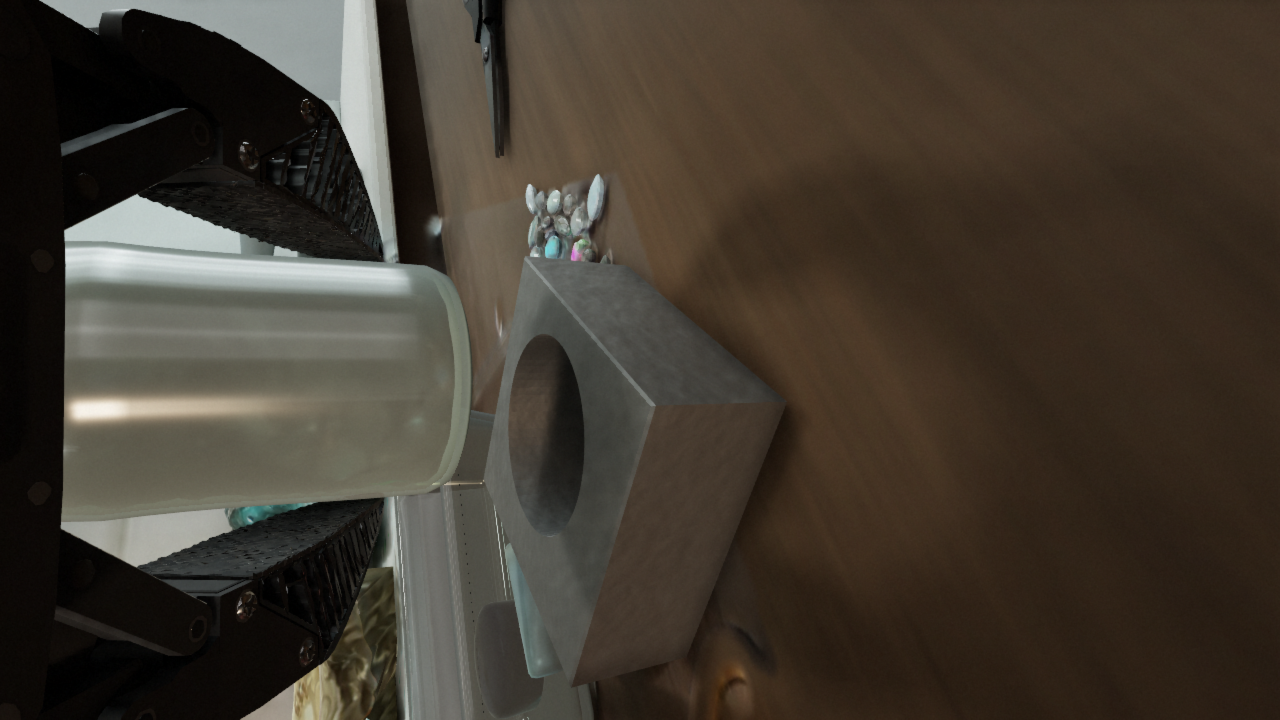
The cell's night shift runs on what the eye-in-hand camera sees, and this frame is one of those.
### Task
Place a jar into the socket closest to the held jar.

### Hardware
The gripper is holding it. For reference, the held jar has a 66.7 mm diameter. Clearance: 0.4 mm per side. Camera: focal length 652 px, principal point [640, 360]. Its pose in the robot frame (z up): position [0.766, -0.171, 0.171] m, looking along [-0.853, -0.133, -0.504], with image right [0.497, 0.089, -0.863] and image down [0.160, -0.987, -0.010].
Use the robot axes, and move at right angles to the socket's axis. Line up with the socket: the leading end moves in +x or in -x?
-x
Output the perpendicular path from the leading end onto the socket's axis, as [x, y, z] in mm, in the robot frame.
[-4.3, -19.8, 0.0]
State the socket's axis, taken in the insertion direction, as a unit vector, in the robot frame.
[0.00, 0.00, -1.00]
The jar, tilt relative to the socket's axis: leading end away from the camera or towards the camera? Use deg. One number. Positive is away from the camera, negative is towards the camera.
1
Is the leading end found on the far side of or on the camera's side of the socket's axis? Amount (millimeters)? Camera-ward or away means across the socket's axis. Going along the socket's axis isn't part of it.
Camera's side, 8.8 mm
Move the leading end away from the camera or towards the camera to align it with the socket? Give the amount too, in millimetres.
Away, 8.8 mm
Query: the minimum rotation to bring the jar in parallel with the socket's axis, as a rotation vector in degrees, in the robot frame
[0, -1, 0]
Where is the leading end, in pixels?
[444, 379]
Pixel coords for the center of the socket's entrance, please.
[541, 433]
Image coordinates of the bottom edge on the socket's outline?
[543, 535]
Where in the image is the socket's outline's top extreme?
[539, 334]
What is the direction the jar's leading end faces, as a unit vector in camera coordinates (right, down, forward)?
[0.85, 0.01, 0.53]
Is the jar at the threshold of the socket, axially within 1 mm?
No
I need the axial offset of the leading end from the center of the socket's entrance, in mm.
34.0 mm
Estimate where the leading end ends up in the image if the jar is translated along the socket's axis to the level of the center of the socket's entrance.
[550, 378]
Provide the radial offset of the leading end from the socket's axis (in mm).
20.2 mm
